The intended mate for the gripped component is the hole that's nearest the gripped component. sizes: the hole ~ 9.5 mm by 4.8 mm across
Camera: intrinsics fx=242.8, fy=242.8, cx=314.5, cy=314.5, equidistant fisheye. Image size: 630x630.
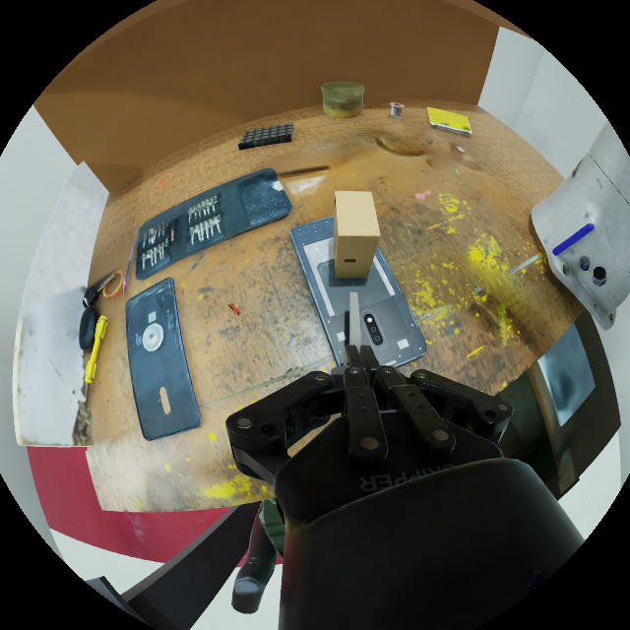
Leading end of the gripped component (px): (353, 292)
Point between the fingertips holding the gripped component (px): (356, 357)
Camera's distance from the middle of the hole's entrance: 20.0 cm
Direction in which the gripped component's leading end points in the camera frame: [0.02, -0.95, 0.31]
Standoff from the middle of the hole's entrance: 28.0 mm
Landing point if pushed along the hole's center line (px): (351, 262)
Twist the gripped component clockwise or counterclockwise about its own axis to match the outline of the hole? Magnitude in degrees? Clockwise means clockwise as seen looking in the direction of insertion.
Unclear from this view: somewhere between 11 deg clockwise and 37 deg counterclockwise. I'd look again from closer, or from another side.
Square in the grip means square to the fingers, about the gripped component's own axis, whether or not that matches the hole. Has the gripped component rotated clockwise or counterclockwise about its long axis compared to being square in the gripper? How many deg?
Can't tell exactly from this view: probably between 21 deg clockwise and 26 deg counterclockwise. A closer look or another angle would help.
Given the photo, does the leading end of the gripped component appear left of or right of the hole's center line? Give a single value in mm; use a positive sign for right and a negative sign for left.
0.6
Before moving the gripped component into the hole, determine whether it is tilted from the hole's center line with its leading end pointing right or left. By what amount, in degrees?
Right, 1 deg
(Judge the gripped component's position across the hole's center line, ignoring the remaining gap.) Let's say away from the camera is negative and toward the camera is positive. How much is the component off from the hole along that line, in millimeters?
-2.3 mm
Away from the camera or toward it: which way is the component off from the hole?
away
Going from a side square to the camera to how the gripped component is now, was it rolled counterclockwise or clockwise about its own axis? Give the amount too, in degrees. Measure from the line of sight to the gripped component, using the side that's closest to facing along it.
Can't tell exactly from this view: probably between 65 deg clockwise and 17 deg clockwise. I'd look again from closer, or from another side.
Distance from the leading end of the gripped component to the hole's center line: 2.4 mm
